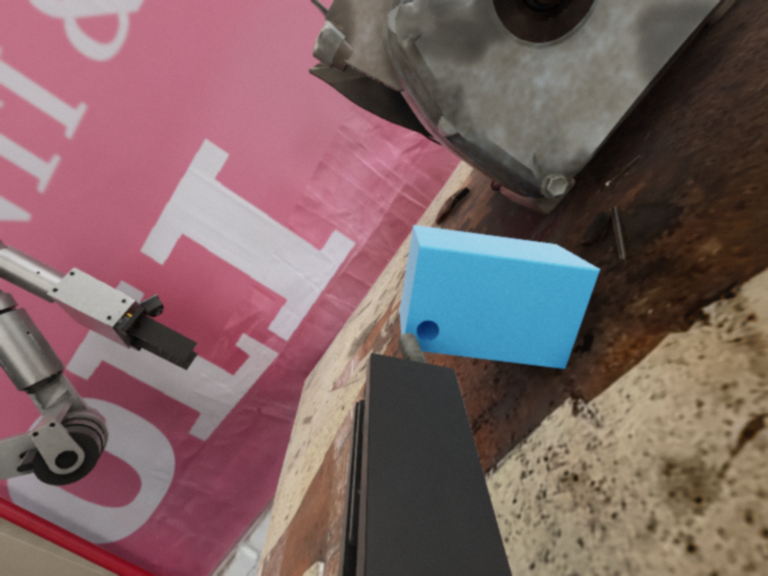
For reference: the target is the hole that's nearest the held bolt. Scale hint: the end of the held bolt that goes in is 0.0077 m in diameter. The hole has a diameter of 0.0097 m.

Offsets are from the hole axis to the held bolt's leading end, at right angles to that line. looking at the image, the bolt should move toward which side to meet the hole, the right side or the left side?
the right side
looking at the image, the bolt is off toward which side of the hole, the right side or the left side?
the left side
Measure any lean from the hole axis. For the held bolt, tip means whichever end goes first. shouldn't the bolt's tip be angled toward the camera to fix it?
no
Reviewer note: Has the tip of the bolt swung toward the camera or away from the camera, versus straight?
The tip has swung 13° toward the camera.
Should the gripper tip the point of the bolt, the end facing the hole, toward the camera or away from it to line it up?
Away from it
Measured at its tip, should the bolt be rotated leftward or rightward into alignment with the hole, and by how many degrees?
Rightward, 10°
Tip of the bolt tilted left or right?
Left
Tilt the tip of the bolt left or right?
Right
